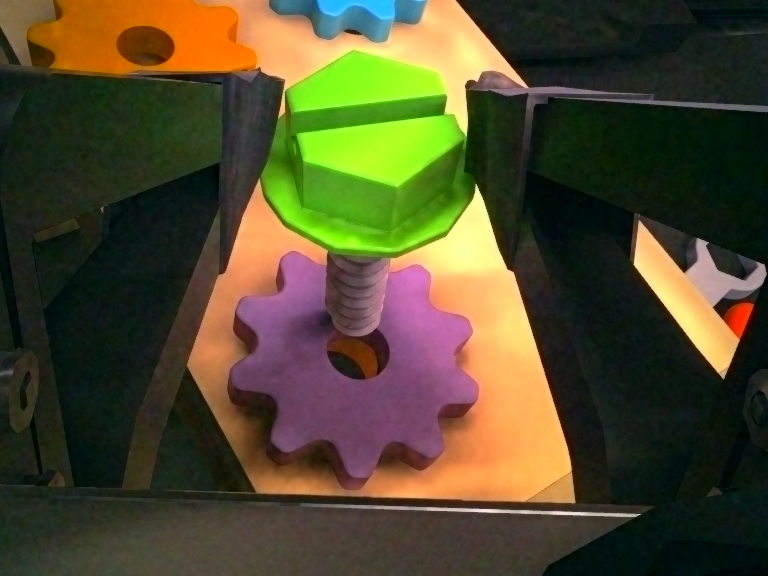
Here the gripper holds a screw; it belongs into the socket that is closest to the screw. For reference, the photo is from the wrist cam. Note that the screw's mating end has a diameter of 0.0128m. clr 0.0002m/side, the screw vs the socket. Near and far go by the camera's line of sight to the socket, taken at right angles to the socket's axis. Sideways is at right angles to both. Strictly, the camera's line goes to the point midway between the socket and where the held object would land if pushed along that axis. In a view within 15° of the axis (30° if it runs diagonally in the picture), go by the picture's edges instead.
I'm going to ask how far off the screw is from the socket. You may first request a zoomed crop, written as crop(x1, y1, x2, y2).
crop(250, 170, 520, 440)
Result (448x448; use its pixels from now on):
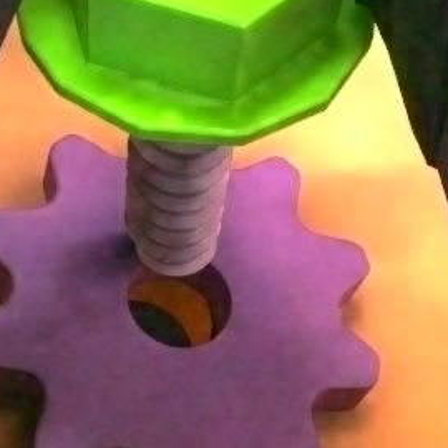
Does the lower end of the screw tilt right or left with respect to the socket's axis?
right
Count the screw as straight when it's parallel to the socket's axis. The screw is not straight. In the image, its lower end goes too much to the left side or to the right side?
right
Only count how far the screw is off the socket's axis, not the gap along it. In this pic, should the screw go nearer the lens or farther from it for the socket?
Nearer
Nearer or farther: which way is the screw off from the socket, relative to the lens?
Farther
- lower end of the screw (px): [174, 239]
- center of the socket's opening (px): [179, 298]
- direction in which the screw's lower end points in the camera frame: [-0.09, 0.52, 0.85]
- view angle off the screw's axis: 30°
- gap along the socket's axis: 2 mm
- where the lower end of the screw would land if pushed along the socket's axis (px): [171, 247]
